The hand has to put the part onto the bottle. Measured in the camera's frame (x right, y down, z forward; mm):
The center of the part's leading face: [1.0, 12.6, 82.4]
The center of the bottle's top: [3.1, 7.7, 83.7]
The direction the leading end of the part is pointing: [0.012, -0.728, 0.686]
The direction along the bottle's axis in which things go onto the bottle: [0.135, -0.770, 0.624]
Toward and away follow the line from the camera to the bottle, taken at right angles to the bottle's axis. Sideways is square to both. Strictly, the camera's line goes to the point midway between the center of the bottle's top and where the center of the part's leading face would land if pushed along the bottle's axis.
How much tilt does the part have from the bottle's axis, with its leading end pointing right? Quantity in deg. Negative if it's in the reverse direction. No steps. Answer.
-7

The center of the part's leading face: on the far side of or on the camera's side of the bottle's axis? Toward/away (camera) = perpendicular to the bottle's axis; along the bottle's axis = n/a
far side

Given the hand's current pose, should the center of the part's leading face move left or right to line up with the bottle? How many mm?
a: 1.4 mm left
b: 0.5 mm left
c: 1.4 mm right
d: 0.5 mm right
c

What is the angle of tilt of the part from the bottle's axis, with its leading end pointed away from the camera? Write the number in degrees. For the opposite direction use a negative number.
5
